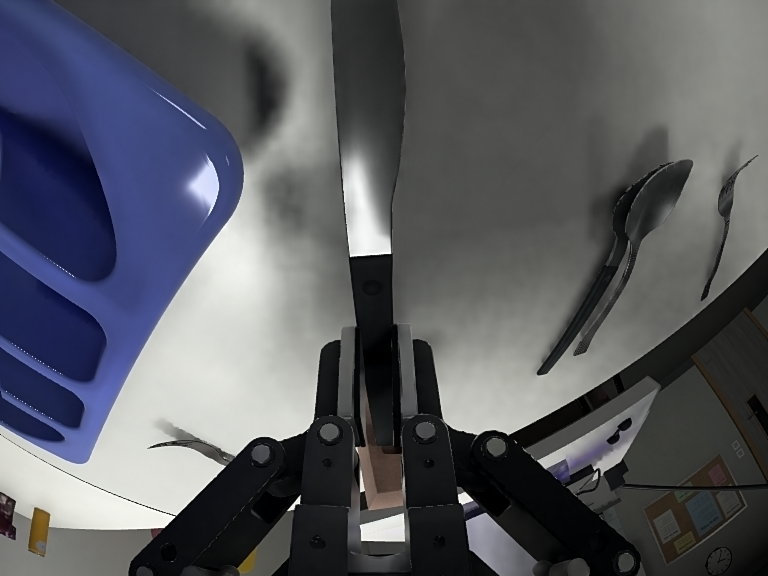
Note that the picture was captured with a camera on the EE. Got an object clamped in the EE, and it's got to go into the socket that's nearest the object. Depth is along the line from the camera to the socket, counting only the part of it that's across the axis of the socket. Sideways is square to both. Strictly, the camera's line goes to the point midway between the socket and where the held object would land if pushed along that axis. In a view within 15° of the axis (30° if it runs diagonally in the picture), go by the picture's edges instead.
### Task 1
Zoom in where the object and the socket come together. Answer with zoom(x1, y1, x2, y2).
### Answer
zoom(330, 370, 440, 480)
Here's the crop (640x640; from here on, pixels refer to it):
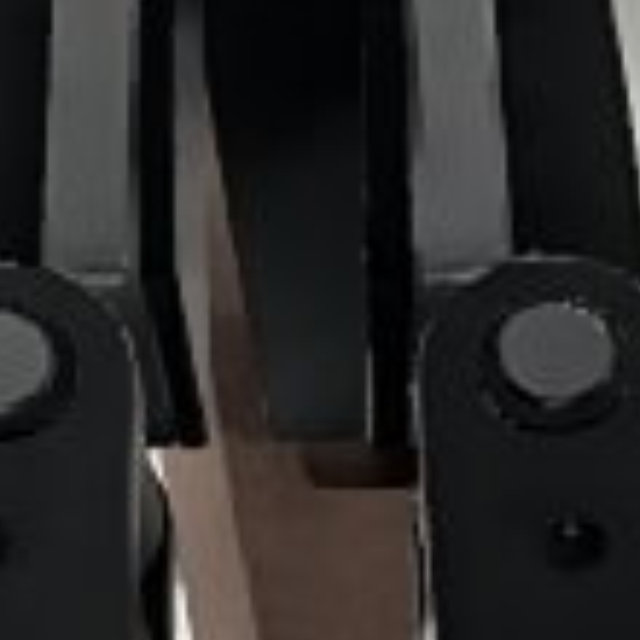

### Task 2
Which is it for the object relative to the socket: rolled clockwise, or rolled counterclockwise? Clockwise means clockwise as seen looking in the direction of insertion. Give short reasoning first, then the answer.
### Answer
Across its leading end, its midline runs from (271, 436) to (376, 428)
Matched to the socket, that would run from (271, 441) to (375, 422)
So it's rolled about 7° clockwise
=> clockwise

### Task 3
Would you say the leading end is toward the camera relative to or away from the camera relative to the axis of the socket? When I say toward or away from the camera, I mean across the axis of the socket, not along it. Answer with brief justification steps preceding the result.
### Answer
Leading end at (323, 432), socket at (390, 442)
Gap along the axis ≈ 3.1 mm
Pushed straight in, it lands at (318, 445)
Its miss has a component of 29.5 px toward the camera
Scale that way ≈ 9.51 px/mm
Offset = 29.5 / 9.51 = 3.1 mm
=> toward

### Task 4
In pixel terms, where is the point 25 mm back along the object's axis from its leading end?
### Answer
(312, 287)

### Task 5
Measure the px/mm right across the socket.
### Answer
10.8

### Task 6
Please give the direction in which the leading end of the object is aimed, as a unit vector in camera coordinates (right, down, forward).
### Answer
[0.04, 0.82, 0.58]

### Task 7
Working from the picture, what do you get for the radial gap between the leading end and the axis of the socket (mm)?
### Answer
6.7

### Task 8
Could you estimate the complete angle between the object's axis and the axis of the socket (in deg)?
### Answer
11
